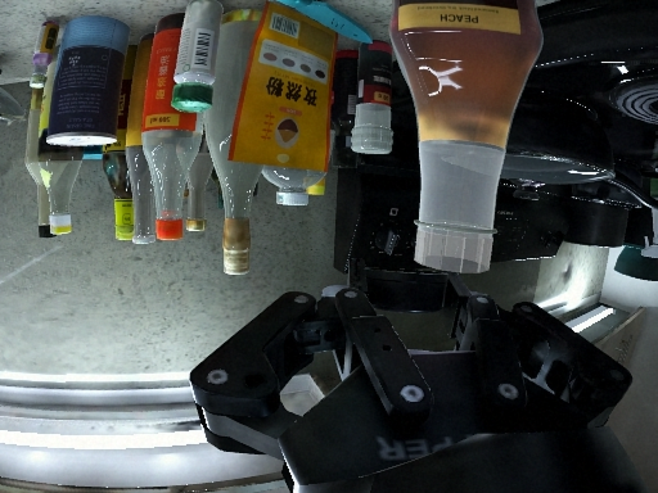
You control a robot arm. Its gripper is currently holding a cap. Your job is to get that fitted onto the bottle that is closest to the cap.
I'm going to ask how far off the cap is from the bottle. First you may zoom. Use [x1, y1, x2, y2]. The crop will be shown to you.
[230, 190, 510, 470]
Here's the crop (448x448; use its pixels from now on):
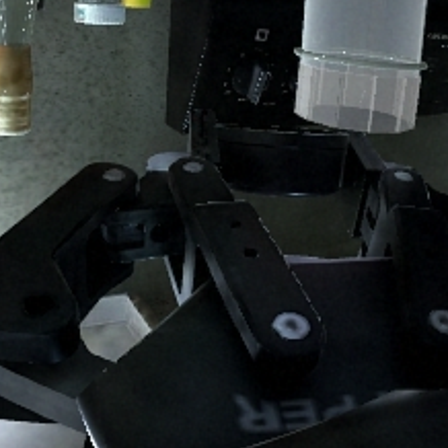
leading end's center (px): [280, 128]
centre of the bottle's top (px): [354, 117]
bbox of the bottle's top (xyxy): [295, 104, 413, 132]
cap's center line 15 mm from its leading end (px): [276, 178]
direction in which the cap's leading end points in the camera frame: [0.06, -1.00, 0.01]
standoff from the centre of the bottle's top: 6.4 mm
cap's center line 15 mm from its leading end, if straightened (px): [274, 176]
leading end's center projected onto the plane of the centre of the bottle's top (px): [282, 107]
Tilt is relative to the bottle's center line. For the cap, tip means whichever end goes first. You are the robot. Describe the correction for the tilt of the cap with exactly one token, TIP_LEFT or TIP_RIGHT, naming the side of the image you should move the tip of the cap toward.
TIP_RIGHT
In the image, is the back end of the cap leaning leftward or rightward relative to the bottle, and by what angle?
Rightward, 3.4°
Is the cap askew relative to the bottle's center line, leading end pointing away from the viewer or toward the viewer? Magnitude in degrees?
away, 10.8 degrees
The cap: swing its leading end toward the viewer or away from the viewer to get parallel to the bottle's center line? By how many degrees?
toward, 10.8 degrees
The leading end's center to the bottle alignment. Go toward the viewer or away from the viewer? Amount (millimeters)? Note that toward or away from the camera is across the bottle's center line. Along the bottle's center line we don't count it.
Can't tell exactly from this view: somewhere between 6.0 mm toward and 6.0 mm away. A closer look or another angle would help.
